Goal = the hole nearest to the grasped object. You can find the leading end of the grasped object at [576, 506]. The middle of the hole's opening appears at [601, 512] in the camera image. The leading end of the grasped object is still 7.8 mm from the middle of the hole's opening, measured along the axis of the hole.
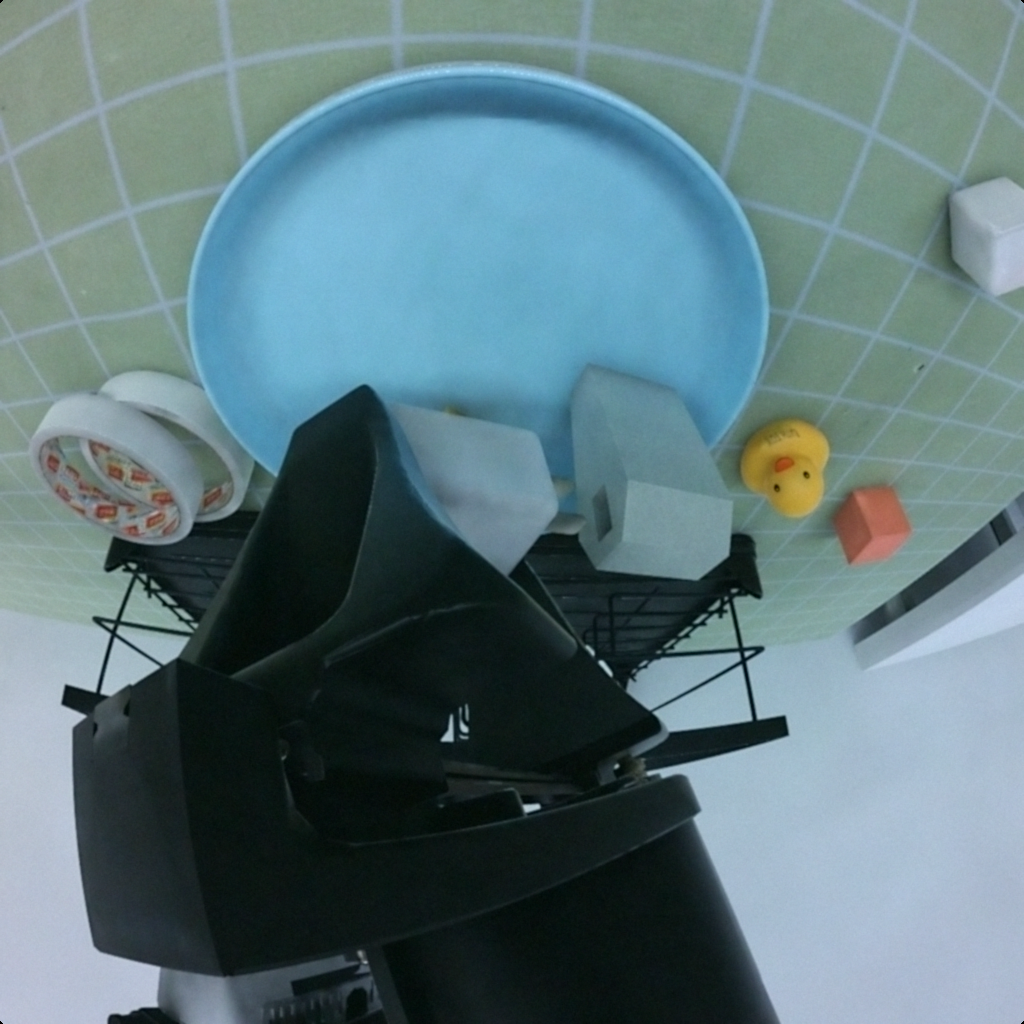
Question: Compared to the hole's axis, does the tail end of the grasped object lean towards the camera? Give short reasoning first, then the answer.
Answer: If it were straight, the grasped object would be seen about 67° from end-on
It's seen about 57° from end-on
Its tail end leans 67 - 57 = 10° towards the camera, so its leading end points away from the camera
Answer: yes

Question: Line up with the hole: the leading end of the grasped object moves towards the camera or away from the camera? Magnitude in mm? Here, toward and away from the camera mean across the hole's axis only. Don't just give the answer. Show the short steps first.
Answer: Leading end at [576, 506], hole at [601, 512]
Gap along the axis ≈ 7.8 mm
Pushed straight in, it lands at [601, 511]
Its miss has a component of 0.9 px away from the camera
Scale that way ≈ 1.55 px/mm
Offset = 0.9 / 1.55 = 0.6 mm
Answer: towards, 0.6 mm

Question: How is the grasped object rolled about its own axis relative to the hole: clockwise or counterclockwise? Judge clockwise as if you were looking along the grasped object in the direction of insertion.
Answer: counterclockwise

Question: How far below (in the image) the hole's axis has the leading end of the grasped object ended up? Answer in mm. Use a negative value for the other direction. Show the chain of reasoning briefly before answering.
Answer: Leading end at [576, 506], hole at [601, 512]
Gap along the axis ≈ 7.8 mm
Pushed straight in, it lands at [601, 511]
Its miss has a component of 1.8 px up in the image
Scale that way ≈ 3.55 px/mm
Offset = 1.8 / 3.55 = 0.5 mm
Answer: -0.5
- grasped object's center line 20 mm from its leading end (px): [511, 496]
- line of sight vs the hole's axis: 64°
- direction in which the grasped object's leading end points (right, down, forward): [0.89, 0.13, 0.43]
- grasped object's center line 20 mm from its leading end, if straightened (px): [507, 495]
